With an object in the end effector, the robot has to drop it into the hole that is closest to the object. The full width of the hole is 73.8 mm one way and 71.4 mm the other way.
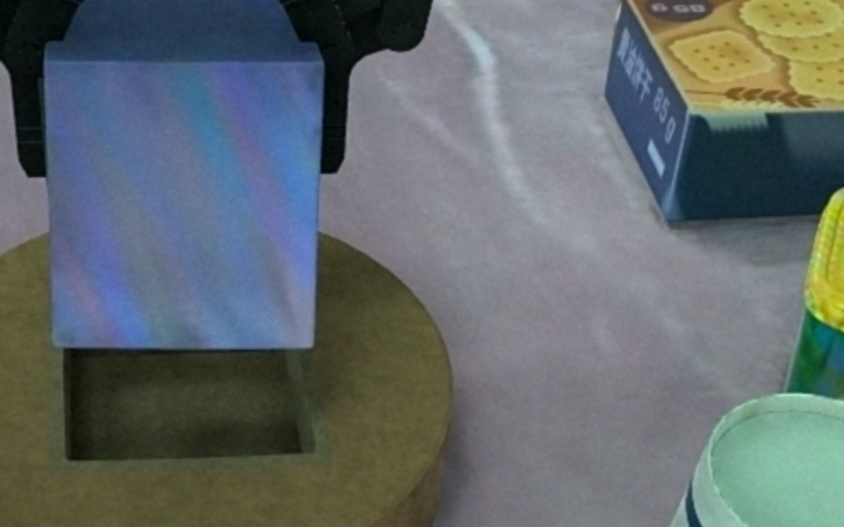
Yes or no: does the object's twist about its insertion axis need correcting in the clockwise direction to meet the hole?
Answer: No

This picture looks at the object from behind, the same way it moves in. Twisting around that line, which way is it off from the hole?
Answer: Clockwise.

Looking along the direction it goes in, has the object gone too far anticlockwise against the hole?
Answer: No

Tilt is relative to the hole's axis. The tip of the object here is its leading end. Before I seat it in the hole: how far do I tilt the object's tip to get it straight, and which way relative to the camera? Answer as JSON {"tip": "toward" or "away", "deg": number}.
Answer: {"tip": "away", "deg": 14.5}

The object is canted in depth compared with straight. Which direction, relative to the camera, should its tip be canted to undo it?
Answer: Away from the camera

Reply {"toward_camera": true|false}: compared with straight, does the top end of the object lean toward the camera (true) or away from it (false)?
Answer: {"toward_camera": false}

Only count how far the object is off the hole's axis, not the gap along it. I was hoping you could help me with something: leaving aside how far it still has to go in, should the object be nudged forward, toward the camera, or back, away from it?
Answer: back

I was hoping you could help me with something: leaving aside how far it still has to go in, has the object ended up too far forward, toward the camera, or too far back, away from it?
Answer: forward
